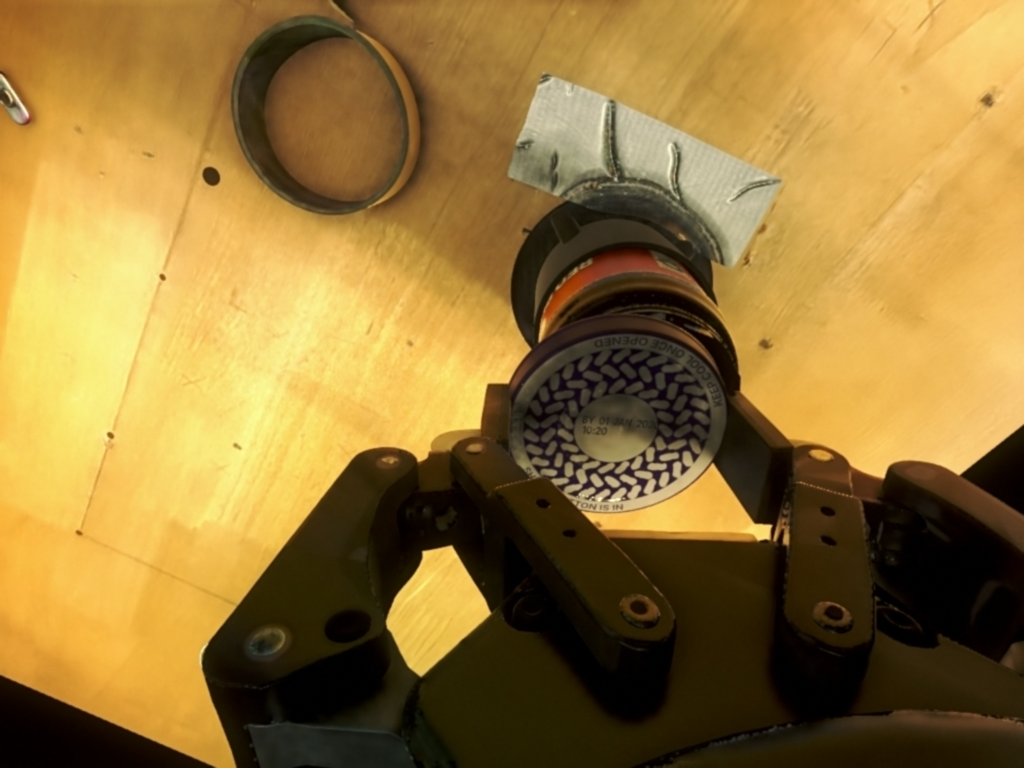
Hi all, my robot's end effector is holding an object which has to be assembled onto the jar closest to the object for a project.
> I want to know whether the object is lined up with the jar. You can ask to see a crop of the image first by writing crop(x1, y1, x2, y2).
crop(380, 140, 810, 570)
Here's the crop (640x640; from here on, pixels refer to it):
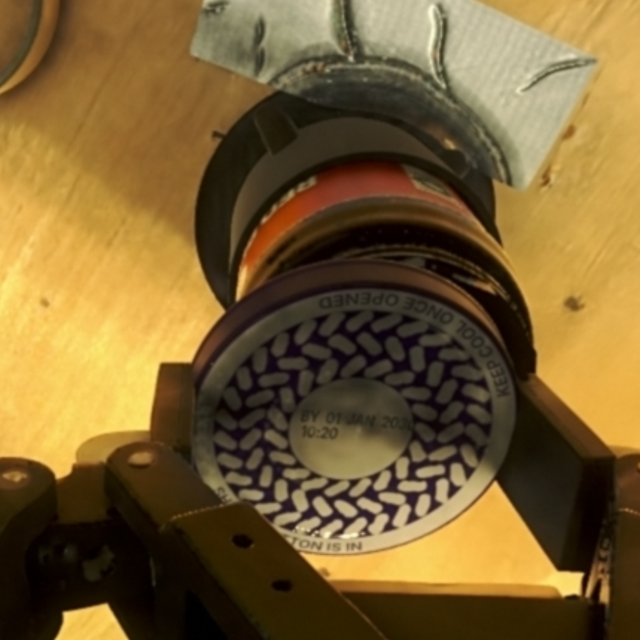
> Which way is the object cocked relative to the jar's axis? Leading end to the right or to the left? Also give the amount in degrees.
Left, 2.8 degrees
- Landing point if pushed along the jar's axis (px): [341, 390]
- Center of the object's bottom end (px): [344, 407]
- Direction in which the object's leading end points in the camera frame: [0.01, -0.51, 0.86]
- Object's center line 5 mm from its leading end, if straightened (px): [346, 419]
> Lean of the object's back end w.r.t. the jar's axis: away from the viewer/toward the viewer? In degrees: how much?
Away, 6.3 degrees
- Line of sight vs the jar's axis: 28.8 degrees
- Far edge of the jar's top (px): [417, 513]
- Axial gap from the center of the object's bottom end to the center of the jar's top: 7.3 mm
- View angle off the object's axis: 34.9 degrees
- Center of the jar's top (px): [393, 399]
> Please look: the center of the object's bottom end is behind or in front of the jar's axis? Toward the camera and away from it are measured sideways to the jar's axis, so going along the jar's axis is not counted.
In front
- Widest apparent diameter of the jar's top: 285 px
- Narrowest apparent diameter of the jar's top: 243 px
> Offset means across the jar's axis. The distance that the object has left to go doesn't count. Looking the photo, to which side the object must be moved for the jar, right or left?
Right
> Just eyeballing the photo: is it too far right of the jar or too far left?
It's too far left.
